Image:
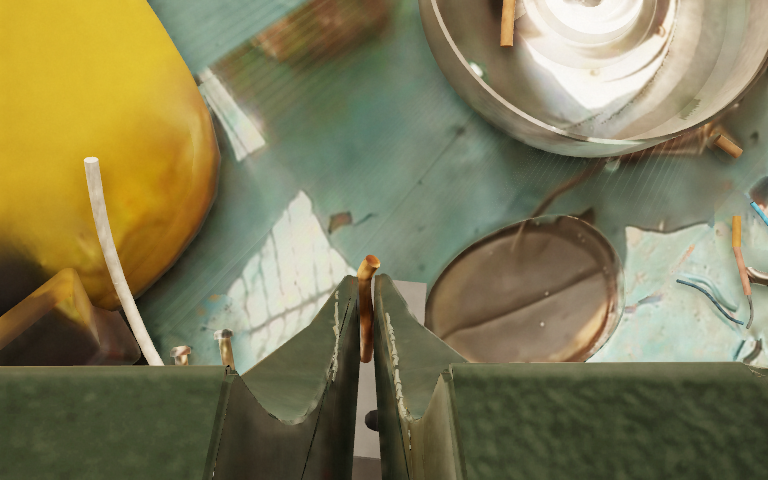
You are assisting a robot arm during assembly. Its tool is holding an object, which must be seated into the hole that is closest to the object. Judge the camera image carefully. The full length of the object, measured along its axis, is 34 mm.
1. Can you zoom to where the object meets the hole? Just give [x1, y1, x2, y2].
[240, 230, 490, 480]
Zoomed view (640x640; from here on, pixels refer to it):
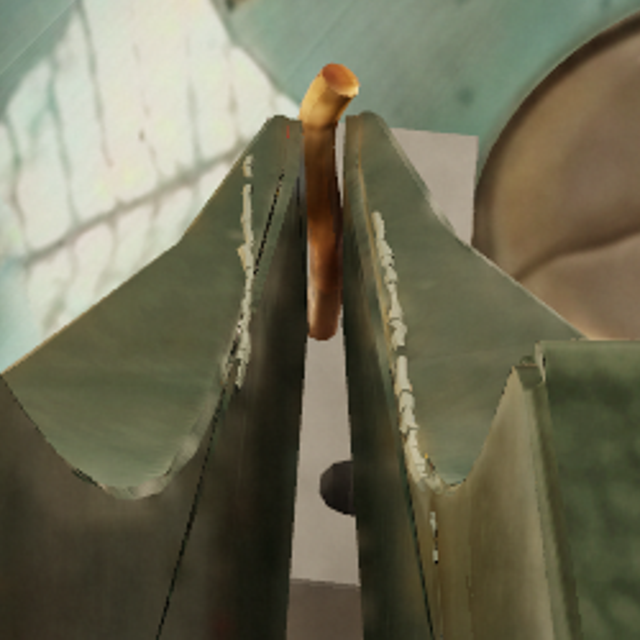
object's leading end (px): [320, 328]
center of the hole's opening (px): [354, 487]
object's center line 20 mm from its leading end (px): [321, 185]
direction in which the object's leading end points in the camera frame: [-0.02, 0.76, 0.64]
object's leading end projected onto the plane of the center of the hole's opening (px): [316, 464]
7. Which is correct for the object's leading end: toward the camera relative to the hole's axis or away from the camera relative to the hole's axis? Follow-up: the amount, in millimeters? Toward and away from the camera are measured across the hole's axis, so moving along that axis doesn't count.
2.6 mm away
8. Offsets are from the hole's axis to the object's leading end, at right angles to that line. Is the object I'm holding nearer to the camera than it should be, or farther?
It's farther than it should be.
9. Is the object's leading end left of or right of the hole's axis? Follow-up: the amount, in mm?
4.2 mm left
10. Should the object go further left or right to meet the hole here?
right
